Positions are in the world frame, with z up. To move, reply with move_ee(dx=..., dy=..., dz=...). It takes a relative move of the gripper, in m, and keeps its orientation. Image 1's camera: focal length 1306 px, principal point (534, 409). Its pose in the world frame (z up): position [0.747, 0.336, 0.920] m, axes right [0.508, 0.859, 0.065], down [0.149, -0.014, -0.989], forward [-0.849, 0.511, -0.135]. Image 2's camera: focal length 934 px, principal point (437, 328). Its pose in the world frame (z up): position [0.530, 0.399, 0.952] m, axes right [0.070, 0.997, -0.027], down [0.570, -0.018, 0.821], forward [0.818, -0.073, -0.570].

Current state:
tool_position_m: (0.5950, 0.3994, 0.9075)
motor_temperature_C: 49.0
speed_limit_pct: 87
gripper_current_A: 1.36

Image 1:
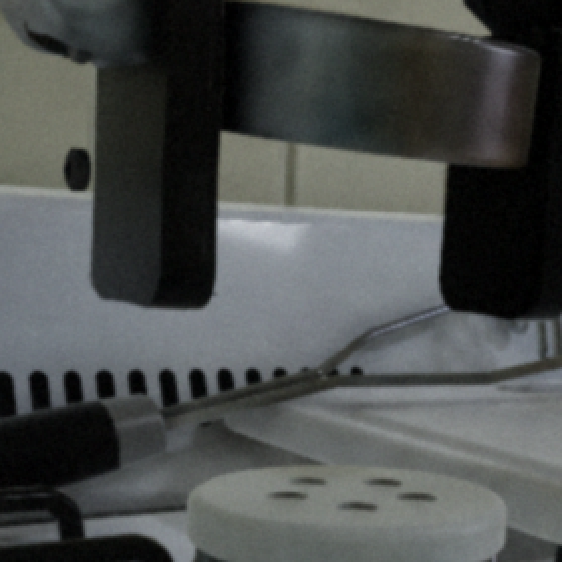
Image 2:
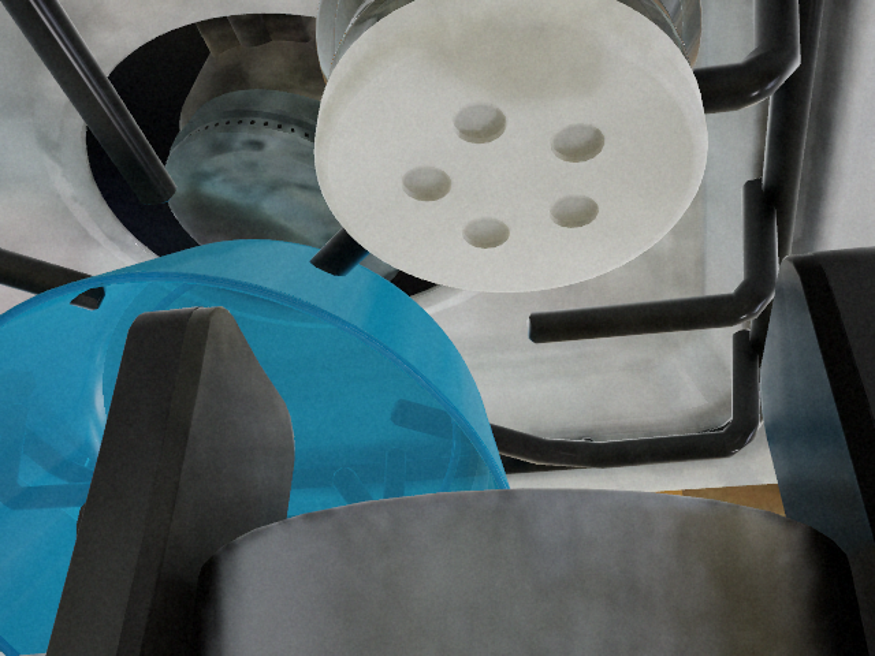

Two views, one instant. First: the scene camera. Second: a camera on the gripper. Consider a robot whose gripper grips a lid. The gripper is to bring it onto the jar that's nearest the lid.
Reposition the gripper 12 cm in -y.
move_ee(dx=0.0000, dy=-0.1200, dz=0.0000)
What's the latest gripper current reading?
1.36 A
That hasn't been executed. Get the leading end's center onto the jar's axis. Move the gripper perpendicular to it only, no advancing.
move_ee(dx=0.0045, dy=0.0001, dz=0.0000)
